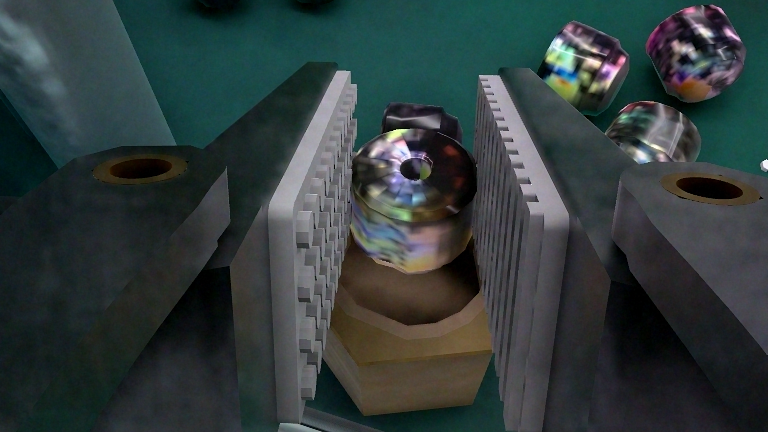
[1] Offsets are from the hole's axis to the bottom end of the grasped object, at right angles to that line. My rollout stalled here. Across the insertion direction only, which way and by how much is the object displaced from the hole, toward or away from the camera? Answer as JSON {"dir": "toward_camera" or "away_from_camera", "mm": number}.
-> {"dir": "away_from_camera", "mm": 1}
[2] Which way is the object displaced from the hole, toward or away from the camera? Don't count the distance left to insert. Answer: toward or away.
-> away
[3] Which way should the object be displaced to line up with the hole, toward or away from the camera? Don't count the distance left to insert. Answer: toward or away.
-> toward
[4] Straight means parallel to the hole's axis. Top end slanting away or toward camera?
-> away
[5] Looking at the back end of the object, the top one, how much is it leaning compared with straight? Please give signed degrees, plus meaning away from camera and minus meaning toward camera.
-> +11°
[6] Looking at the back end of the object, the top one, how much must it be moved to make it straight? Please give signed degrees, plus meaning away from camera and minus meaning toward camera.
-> -11°
